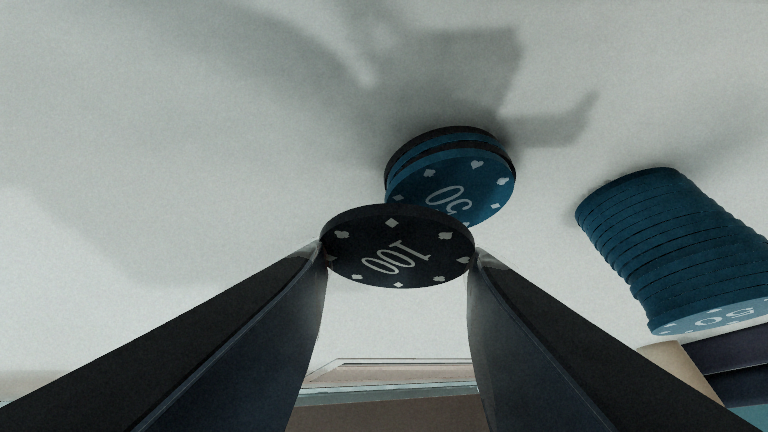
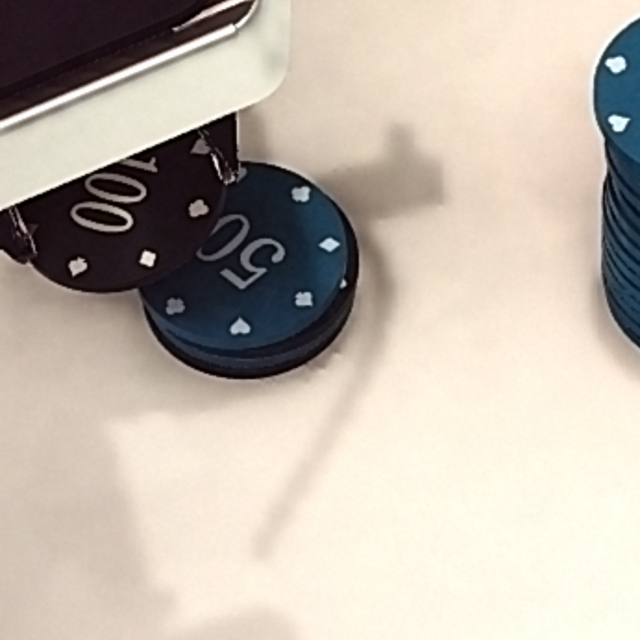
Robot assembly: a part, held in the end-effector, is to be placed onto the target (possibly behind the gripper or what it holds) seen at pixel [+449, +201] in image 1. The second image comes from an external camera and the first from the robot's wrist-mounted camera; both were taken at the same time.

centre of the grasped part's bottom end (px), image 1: (396, 248)
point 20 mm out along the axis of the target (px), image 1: (466, 262)
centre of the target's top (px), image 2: (238, 249)
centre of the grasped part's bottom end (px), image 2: (119, 197)
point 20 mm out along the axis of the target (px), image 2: (231, 185)
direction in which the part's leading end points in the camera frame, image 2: [0.12, 0.53, 0.84]
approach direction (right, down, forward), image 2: [-0.04, 0.58, 0.81]
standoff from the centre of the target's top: 17 mm
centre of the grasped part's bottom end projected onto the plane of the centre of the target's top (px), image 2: (127, 251)
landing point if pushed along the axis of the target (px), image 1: (387, 194)
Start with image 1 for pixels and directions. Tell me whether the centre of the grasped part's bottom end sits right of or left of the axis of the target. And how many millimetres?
17 mm left
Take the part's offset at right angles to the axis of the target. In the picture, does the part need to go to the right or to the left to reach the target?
It needs to go to the right.
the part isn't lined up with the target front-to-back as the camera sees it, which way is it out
forward, toward the camera
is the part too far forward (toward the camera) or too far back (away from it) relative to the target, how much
too far forward, 10 mm
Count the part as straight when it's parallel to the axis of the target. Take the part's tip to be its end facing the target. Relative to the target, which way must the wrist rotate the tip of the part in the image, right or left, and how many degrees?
Left, 10 degrees
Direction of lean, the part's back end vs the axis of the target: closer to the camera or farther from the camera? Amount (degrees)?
2° closer
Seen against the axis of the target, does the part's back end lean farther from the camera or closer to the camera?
closer
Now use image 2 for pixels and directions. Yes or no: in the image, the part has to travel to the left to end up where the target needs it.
No
